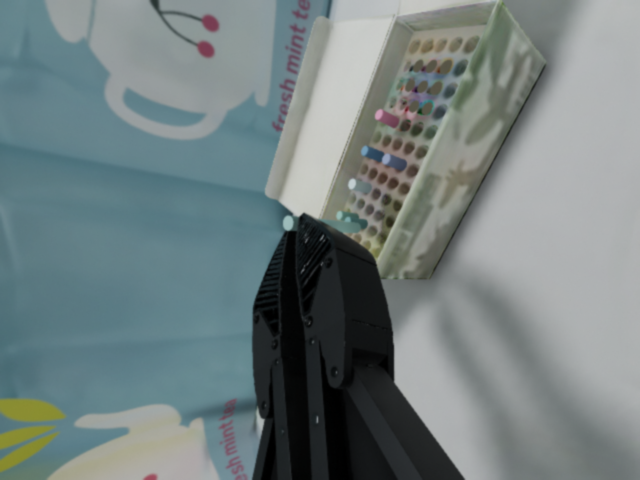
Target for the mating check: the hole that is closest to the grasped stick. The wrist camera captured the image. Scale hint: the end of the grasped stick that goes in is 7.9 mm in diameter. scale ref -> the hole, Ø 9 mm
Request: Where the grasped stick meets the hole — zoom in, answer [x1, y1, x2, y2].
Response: [290, 170, 390, 270]
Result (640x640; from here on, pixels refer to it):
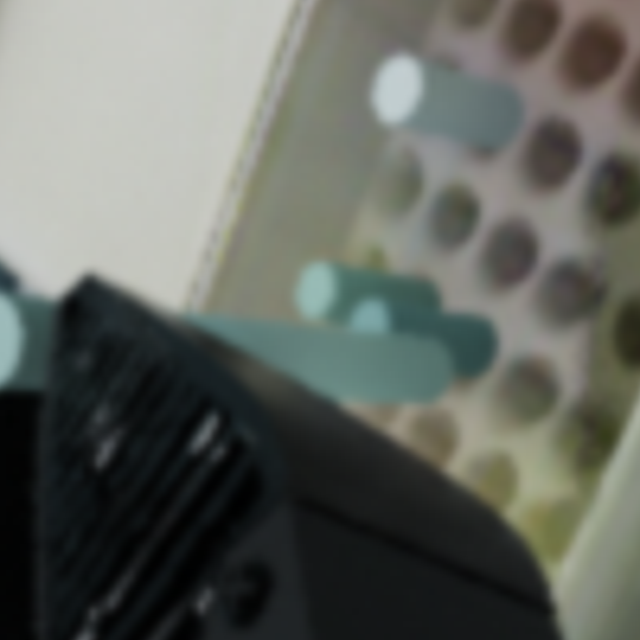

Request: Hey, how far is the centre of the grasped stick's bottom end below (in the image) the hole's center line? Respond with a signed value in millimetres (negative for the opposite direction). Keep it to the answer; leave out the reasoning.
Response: 0.1

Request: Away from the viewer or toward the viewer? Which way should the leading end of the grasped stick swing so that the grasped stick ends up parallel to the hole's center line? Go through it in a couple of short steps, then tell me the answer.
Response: If it were straight, the grasped stick would be seen about 47° from end-on
It's seen about 33° from end-on
Its back end leans 47 - 33 = 14° toward the viewer, so its leading end points away from the viewer
Final answer: Toward

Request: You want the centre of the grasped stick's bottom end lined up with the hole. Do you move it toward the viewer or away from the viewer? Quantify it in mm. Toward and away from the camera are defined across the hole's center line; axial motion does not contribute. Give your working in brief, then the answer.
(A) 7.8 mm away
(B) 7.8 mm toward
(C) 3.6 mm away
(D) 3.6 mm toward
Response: Leading end at (426, 371), hole at (534, 387)
Gap along the axis ≈ 22.1 mm
Pushed straight in, it lands at (555, 391)
Its miss has a component of 21.3 px toward the viewer
Scale that way ≈ 5.94 px/mm
Offset = 21.3 / 5.94 = 3.6 mm
Final answer: C
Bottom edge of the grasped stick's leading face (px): (422, 404)
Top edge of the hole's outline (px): (540, 352)
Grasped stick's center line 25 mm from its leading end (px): (298, 362)
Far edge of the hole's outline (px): (509, 383)
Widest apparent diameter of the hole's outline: 71 px
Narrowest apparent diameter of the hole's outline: 51 px
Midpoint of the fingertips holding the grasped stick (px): (78, 332)
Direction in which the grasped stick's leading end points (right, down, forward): [0.65, 0.01, 0.76]
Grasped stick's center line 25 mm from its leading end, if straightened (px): (261, 345)
